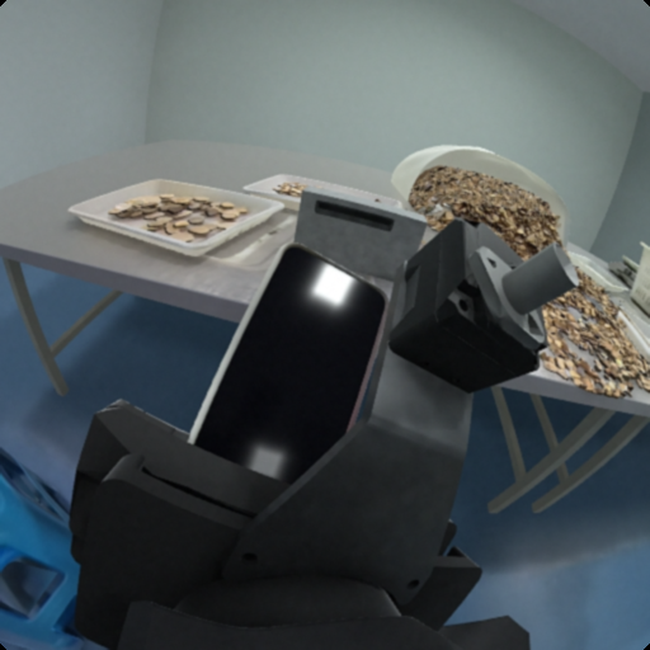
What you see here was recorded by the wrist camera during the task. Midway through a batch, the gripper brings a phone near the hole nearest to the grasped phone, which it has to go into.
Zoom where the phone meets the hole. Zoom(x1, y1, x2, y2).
zoom(150, 70, 540, 460)
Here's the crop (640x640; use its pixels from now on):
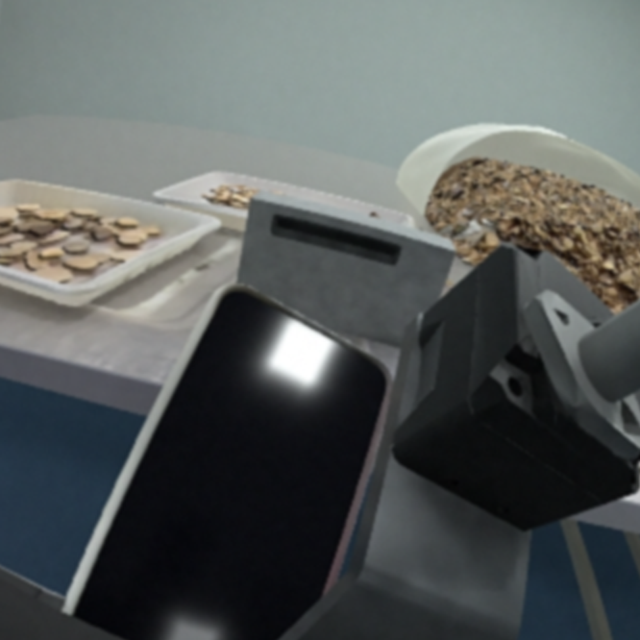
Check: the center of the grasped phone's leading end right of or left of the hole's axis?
right
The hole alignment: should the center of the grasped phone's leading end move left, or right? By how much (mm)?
left, 2 mm
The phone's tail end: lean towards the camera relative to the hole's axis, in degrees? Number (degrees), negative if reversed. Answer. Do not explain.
-29
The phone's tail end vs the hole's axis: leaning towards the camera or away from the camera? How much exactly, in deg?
away, 29 degrees
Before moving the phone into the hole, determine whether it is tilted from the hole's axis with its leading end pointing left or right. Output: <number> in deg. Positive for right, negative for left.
3
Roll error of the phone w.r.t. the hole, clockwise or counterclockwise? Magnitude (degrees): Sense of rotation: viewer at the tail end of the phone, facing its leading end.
clockwise, 20 degrees
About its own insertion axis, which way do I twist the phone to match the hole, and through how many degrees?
Counterclockwise, through 20 degrees.
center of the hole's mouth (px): (335, 239)
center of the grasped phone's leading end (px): (311, 327)
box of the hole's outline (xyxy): [269, 213, 402, 267]
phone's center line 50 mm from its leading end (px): (267, 437)
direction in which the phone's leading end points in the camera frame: [0.33, -0.85, 0.41]
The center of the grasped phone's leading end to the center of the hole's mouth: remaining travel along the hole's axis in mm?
Hard to tell at this size: roughly 104 to 137 mm. A closer look would settle it.
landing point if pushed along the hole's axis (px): (339, 240)
